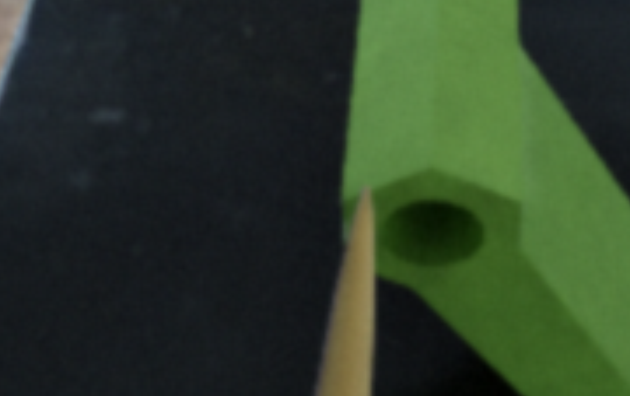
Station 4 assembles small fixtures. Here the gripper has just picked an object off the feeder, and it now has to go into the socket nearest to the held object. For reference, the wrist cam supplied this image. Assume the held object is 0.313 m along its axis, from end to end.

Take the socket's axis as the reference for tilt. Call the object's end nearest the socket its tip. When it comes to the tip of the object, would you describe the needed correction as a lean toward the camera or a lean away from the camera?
Toward

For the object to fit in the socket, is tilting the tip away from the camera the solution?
No

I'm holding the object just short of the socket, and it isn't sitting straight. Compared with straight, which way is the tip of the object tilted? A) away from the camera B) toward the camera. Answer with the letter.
A

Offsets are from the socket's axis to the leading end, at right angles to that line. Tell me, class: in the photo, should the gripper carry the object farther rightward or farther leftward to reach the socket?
It should carry it farther rightward.

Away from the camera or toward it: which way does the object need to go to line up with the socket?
away

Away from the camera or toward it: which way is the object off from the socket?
toward
